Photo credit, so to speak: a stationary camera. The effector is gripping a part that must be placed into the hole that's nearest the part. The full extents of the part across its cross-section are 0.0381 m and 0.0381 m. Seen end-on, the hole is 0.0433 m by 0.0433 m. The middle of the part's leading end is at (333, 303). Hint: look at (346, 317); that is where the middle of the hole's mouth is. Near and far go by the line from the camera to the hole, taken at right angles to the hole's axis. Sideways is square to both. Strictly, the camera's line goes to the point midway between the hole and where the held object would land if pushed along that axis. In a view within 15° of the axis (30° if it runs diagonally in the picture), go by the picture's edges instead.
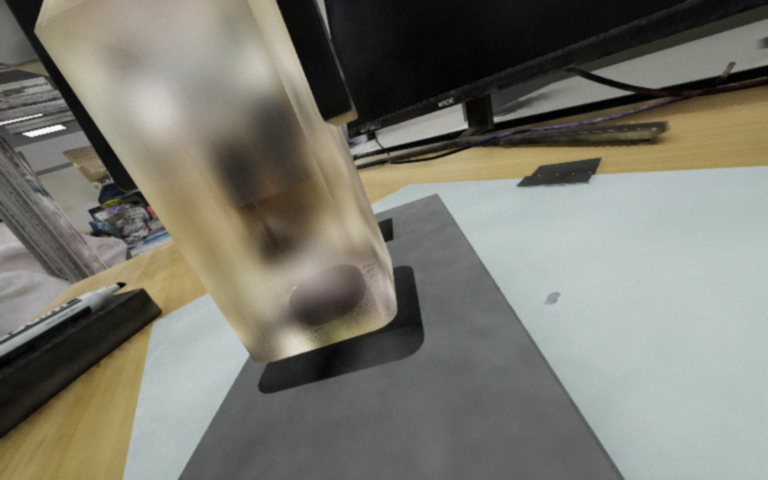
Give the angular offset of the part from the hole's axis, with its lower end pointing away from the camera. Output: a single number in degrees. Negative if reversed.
0
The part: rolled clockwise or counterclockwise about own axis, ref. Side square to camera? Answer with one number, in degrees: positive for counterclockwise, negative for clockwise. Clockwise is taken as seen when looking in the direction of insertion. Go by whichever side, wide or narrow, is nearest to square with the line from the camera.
-21
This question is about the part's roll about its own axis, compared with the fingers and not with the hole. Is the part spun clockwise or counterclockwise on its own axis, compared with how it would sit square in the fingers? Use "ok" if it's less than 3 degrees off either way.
ok
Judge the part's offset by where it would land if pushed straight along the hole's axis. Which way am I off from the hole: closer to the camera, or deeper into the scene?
Deeper into the scene.
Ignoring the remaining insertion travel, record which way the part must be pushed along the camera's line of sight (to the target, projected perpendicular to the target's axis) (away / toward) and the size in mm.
Toward, 2.4 mm
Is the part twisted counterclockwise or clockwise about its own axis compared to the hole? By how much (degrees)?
counterclockwise, 2 degrees
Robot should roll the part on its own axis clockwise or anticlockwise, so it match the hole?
clockwise
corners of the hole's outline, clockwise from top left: (299, 296), (411, 262), (427, 352), (250, 398)
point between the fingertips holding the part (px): (253, 155)
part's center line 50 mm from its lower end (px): (249, 132)
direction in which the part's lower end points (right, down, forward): [0.33, 0.87, 0.36]
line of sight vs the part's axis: 62 degrees
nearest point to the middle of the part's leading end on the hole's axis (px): (340, 303)
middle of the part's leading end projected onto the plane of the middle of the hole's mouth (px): (339, 316)
